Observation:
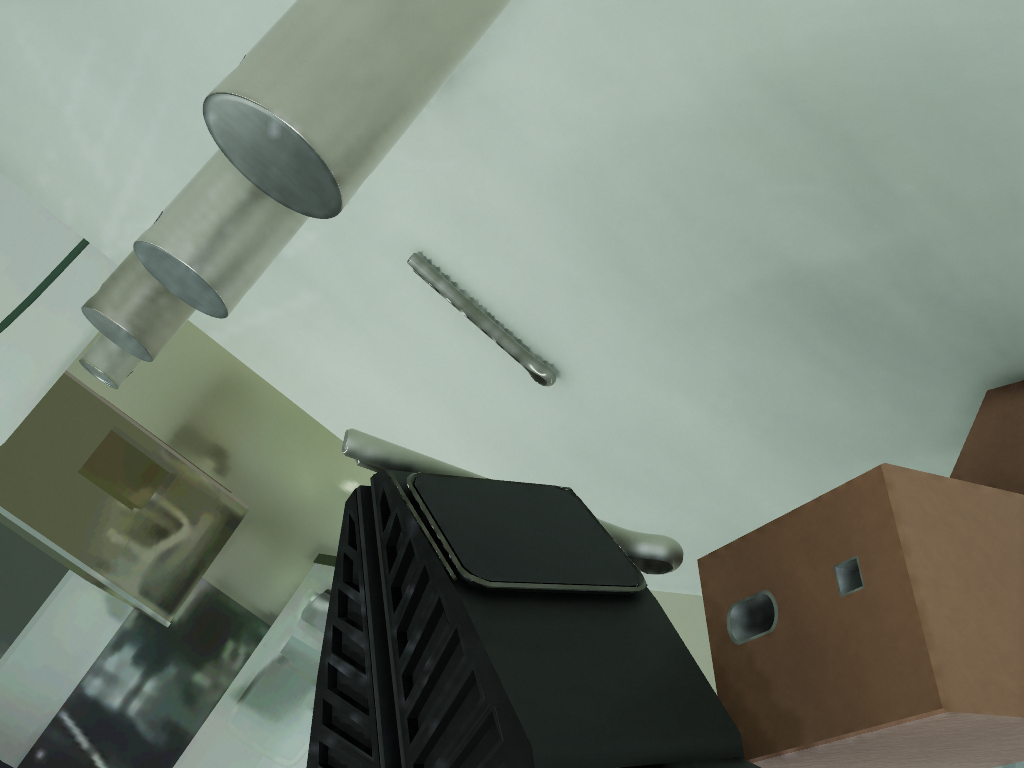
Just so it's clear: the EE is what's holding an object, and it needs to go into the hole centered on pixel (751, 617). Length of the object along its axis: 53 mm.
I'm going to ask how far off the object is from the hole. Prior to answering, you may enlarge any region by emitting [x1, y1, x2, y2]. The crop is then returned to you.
[590, 450, 810, 670]
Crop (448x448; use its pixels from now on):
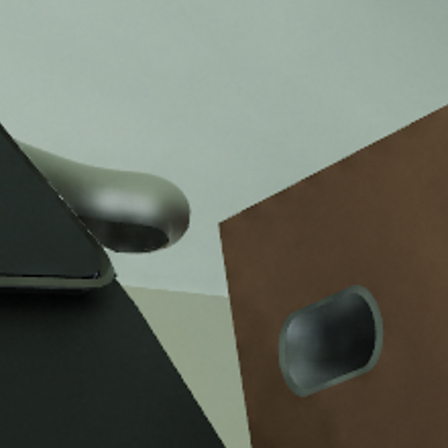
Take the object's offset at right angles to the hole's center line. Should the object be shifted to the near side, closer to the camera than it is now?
Yes
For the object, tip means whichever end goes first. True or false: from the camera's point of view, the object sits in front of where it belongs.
False
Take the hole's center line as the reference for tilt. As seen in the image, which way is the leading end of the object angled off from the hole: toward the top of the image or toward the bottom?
bottom
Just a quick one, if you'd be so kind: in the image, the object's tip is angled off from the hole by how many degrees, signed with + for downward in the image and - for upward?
+9.2°
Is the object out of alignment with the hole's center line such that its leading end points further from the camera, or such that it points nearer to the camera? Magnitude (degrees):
0.9° nearer
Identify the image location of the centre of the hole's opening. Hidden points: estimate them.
[329, 341]
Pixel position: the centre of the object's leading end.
[177, 228]
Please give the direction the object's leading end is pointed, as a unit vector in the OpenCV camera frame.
[0.85, 0.35, 0.40]
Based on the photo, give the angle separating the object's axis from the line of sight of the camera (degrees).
54.4
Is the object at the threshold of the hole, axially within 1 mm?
No
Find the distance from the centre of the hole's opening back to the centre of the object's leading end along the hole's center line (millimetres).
5.7
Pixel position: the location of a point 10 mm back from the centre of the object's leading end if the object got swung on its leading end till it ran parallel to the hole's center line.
[62, 211]
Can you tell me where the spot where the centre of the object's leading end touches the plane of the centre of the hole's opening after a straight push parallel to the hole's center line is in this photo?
[240, 238]
